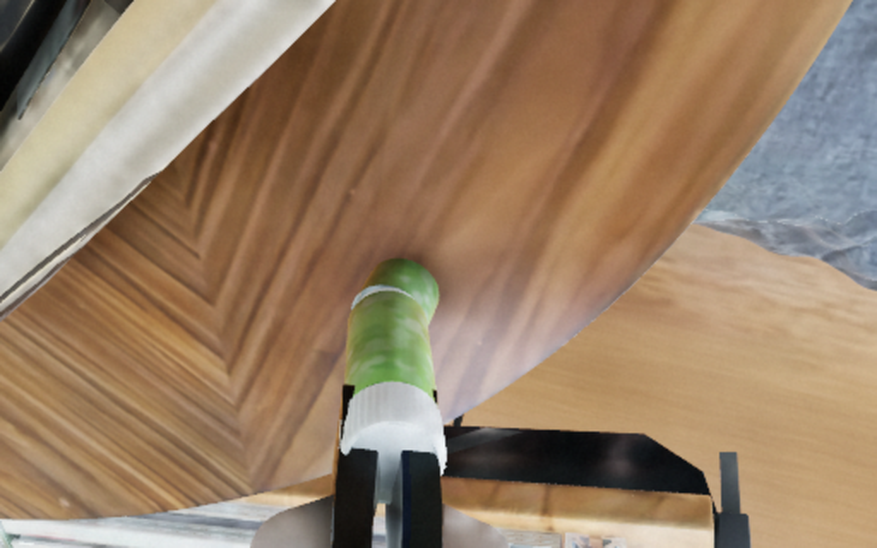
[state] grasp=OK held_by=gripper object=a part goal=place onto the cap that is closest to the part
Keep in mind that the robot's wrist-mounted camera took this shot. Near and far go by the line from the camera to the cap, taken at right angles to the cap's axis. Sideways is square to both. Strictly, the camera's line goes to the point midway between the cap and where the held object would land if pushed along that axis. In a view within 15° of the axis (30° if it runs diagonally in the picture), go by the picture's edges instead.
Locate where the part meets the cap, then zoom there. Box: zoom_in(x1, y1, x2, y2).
zoom_in(140, 178, 510, 548)
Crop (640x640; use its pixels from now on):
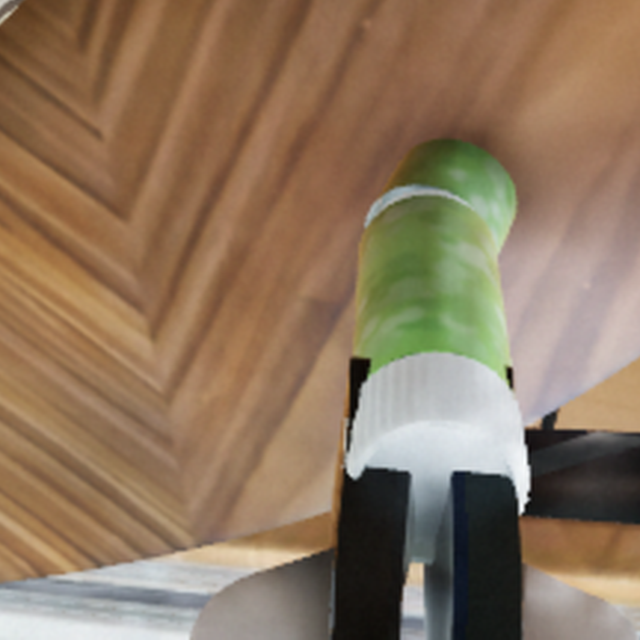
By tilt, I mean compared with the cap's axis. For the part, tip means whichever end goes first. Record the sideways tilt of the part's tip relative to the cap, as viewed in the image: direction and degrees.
Left, 13°
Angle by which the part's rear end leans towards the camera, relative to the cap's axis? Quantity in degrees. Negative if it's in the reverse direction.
13
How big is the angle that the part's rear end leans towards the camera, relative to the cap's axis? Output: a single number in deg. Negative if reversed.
13
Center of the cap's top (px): [438, 223]
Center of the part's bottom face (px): [427, 240]
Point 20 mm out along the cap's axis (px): [393, 309]
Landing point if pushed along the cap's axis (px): [434, 226]
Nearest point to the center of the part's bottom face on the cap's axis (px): [431, 237]
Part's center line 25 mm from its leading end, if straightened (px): [366, 354]
